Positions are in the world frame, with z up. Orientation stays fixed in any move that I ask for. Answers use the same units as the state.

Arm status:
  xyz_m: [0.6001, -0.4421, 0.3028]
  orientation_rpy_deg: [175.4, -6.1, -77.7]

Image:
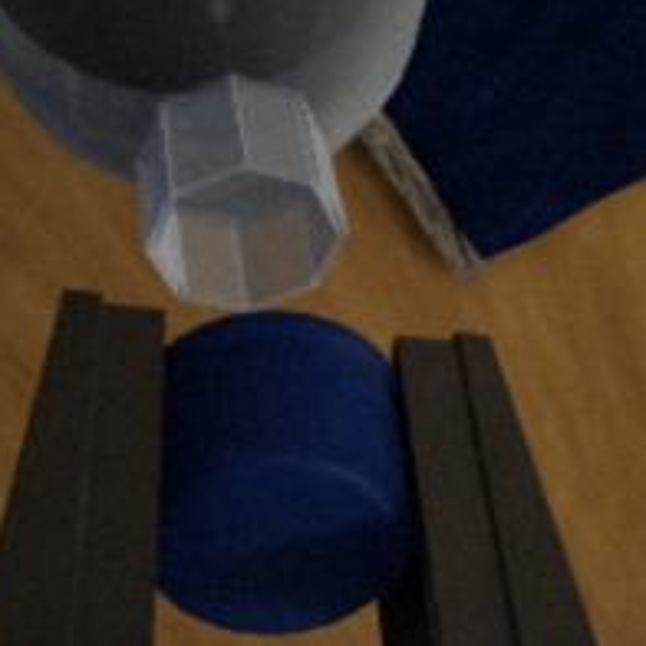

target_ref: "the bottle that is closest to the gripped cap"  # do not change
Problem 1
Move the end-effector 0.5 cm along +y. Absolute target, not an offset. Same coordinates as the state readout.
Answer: [0.6001, -0.4371, 0.3028]
